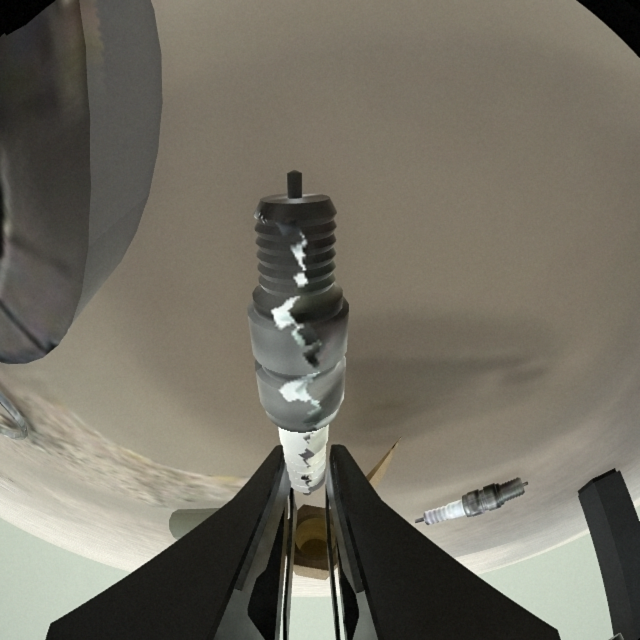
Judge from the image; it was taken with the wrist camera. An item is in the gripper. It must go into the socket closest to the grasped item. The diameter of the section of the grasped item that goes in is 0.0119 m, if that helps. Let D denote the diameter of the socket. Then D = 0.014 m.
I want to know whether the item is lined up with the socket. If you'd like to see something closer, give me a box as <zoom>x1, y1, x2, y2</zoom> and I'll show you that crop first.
<zoom>170, 370, 390, 590</zoom>
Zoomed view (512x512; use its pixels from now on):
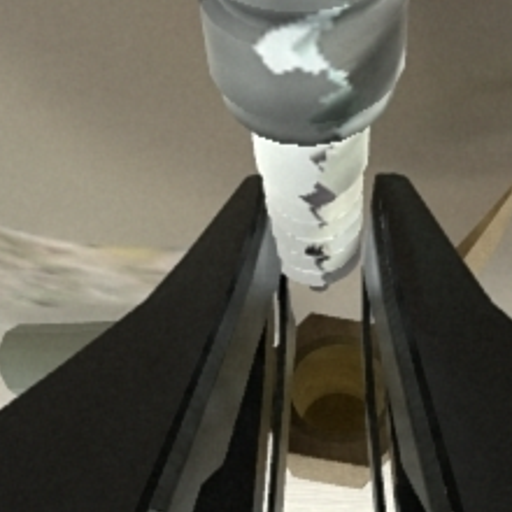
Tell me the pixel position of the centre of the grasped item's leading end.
x=319, y=282
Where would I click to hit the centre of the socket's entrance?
x=339, y=388
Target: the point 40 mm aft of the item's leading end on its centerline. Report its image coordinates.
x=307, y=77
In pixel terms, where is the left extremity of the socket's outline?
x=289, y=387
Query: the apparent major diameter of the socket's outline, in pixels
98 px
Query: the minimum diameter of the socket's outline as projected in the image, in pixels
88 px
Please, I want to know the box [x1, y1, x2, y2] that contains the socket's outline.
[290, 344, 388, 433]
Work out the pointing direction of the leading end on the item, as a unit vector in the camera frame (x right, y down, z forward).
[0.00, 0.86, 0.51]
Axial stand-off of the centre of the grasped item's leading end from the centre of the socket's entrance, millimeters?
Hard to tell when looking along the axis: roughly 11 to 24 mm. A side view would help.
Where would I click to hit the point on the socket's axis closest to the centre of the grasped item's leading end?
x=339, y=366
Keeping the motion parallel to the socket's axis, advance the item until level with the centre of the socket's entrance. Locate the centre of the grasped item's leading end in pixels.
x=321, y=314
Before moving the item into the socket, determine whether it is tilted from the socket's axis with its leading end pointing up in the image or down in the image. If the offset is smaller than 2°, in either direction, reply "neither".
down
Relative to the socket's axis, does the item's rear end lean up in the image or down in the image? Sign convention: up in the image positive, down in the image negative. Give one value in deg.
+9
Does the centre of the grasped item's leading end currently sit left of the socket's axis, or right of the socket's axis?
left
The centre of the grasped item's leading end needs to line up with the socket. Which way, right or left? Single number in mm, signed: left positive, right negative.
-3
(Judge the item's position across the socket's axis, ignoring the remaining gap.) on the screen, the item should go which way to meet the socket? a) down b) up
a
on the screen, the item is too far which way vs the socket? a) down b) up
b
